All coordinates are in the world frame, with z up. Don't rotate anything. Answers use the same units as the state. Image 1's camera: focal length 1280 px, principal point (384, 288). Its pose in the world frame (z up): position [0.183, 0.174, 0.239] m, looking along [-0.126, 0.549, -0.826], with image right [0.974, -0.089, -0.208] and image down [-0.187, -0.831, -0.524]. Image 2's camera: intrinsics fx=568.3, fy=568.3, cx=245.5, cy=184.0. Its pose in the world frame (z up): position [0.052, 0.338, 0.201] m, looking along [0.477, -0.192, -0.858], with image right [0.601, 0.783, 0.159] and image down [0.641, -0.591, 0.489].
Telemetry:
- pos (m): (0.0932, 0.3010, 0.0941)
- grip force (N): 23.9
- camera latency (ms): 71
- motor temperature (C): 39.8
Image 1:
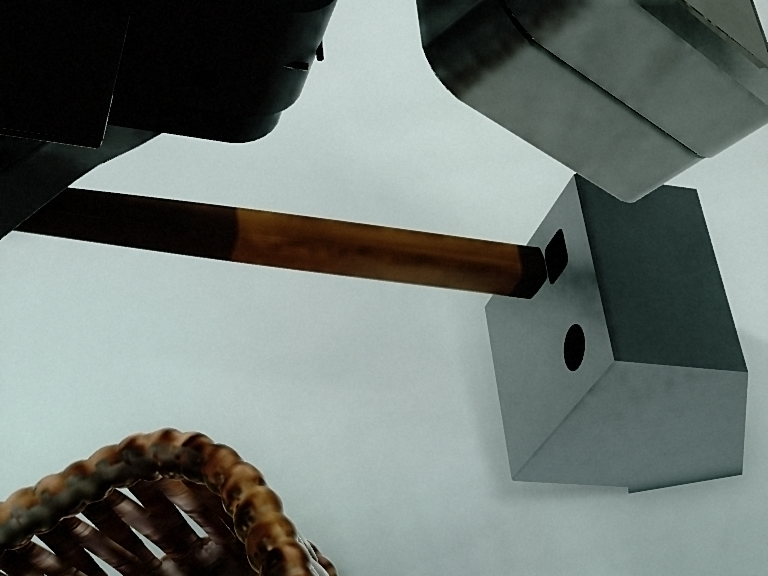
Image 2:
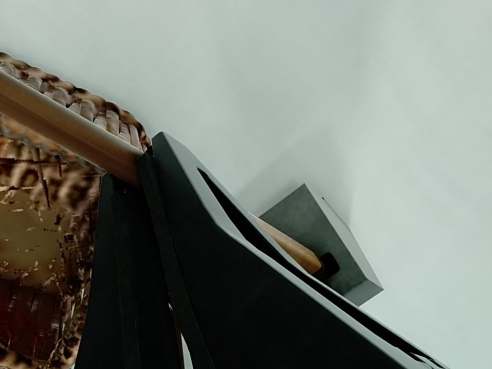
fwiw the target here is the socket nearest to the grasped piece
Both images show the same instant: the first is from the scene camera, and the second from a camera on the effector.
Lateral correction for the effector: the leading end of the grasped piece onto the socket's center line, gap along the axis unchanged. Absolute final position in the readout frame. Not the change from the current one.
(0.0937, 0.3045, 0.0951)
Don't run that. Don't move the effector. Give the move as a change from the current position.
(0.0000, 0.0000, 0.0000)
